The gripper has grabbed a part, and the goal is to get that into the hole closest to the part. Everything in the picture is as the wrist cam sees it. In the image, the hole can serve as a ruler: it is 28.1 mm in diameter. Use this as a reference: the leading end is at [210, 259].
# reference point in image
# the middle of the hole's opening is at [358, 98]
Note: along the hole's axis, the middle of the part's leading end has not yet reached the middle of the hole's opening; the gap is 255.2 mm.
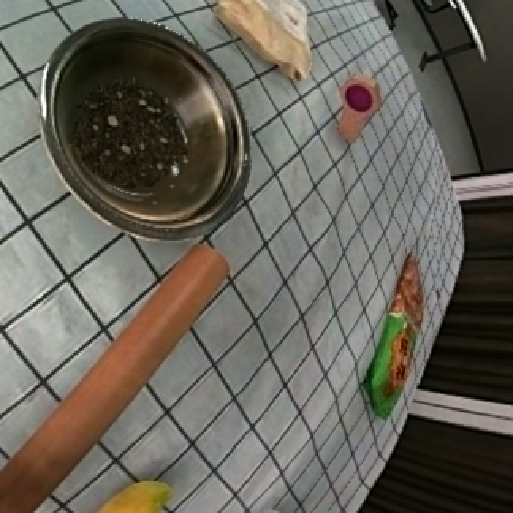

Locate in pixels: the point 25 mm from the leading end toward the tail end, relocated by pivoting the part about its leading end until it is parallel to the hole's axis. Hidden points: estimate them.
[181, 290]
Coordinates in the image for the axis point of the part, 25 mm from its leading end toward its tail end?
[185, 293]
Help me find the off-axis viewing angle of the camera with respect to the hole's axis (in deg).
26
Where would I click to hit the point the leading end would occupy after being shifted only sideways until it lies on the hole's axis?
[220, 267]
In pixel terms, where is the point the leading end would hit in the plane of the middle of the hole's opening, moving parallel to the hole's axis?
[352, 94]
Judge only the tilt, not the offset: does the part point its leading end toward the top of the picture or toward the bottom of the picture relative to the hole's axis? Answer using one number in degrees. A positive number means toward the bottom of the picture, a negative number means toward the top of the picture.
-1
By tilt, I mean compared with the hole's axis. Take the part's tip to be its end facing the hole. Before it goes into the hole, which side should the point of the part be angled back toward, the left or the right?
It should be angled back toward the right.
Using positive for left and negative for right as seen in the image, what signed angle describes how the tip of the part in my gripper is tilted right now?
5°
